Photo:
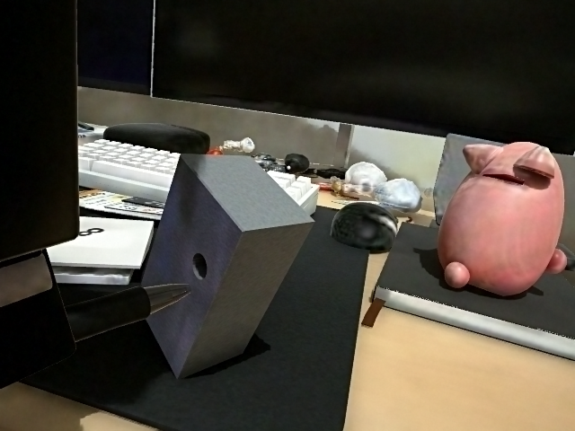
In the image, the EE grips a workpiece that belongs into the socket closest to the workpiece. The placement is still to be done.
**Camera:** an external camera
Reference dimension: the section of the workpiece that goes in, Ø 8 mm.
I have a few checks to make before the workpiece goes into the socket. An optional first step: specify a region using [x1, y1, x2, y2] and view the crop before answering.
[130, 230, 250, 350]
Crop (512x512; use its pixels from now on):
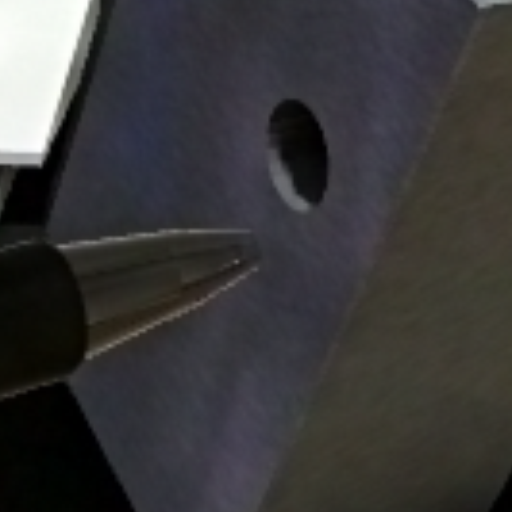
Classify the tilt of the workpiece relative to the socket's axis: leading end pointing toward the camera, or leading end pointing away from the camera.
toward
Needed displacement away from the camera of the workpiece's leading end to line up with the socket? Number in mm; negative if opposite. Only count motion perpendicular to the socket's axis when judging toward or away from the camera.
-7.3
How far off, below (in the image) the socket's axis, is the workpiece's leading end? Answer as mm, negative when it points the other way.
7.0
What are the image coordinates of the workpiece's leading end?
(250, 249)
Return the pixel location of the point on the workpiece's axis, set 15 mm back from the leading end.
(83, 298)
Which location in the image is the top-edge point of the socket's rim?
(286, 99)
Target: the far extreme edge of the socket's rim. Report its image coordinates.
(267, 162)
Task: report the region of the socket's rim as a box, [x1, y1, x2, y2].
[266, 98, 328, 211]
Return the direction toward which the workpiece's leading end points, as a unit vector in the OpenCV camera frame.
[0.73, -0.14, 0.67]
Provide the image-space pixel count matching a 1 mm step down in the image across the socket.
11.8
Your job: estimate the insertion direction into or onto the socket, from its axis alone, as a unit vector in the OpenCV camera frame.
[0.71, -0.08, 0.70]
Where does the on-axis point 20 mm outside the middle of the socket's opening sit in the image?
(69, 199)
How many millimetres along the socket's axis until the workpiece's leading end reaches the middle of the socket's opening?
1.8 mm
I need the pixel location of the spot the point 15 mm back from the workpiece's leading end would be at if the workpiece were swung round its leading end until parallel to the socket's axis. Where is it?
(84, 287)
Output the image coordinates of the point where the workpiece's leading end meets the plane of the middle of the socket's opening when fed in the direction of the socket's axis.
(268, 244)
